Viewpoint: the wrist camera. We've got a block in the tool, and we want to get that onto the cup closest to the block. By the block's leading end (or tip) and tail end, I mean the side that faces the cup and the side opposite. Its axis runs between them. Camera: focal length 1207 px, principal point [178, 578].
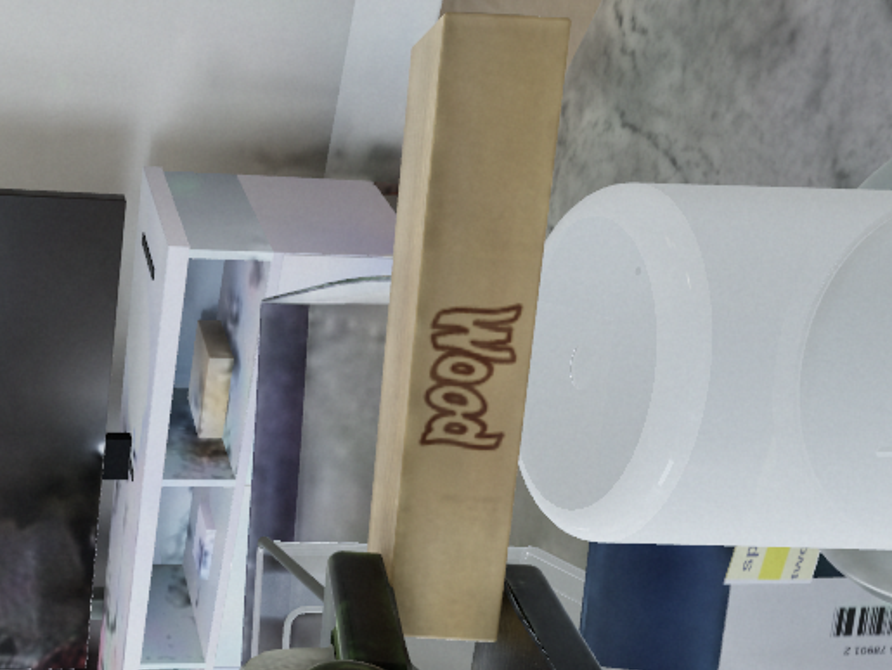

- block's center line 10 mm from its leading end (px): [432, 339]
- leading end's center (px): [509, 343]
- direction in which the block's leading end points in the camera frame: [1.00, 0.05, -0.02]
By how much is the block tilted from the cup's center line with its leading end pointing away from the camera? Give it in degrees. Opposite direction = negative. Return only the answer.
-11
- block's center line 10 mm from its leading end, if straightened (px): [436, 341]
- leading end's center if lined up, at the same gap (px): [532, 364]
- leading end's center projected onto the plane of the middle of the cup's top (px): [551, 344]
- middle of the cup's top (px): [575, 365]
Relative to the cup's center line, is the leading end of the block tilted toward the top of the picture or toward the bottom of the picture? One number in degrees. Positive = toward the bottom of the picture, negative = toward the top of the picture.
1
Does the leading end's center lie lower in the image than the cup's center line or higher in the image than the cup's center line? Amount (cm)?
0.3 cm higher
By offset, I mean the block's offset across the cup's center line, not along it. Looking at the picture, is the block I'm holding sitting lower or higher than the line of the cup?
higher
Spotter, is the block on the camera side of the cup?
No
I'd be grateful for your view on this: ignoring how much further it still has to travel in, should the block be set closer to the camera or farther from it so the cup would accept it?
closer
